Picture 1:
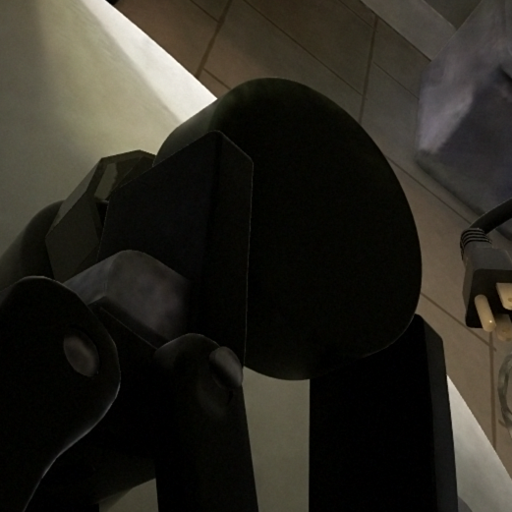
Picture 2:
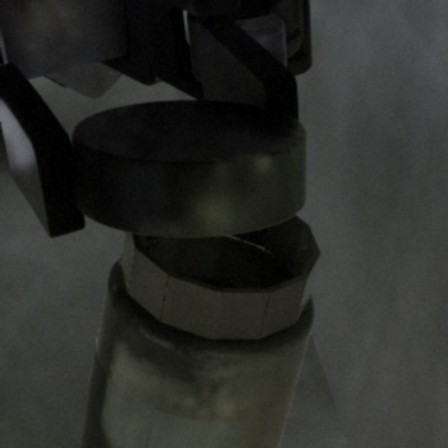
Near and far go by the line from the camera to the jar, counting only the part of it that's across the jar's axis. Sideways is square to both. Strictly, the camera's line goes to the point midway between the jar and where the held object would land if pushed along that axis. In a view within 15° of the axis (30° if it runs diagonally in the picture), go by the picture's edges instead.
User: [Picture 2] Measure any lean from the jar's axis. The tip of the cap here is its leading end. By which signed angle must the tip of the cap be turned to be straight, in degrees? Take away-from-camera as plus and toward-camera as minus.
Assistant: +12°
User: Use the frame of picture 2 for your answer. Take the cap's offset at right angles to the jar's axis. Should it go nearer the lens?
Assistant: No
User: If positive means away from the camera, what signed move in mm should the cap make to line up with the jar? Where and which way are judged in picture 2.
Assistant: +1.4 mm
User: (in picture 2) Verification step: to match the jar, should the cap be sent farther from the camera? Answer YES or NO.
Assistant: YES
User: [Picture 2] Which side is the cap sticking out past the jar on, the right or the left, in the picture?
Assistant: left
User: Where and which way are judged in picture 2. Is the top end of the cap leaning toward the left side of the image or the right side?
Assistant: Left side
